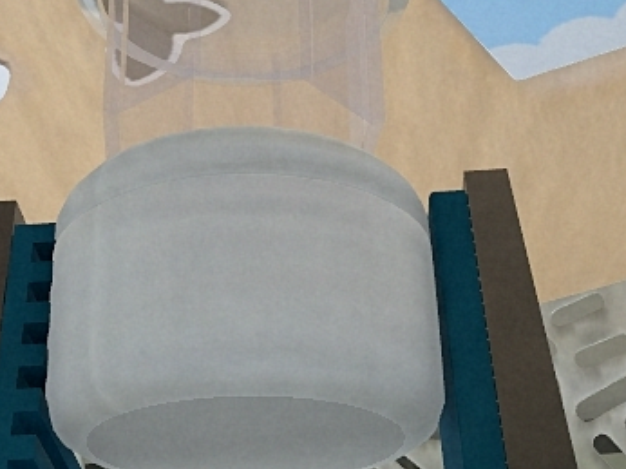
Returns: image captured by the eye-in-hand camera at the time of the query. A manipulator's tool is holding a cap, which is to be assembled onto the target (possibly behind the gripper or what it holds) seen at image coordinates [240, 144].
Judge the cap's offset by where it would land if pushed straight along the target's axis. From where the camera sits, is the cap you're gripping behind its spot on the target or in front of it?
In front
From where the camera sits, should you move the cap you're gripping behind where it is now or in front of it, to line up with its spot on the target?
Behind
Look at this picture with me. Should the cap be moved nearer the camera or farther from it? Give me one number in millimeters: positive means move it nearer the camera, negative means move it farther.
-2.0 mm
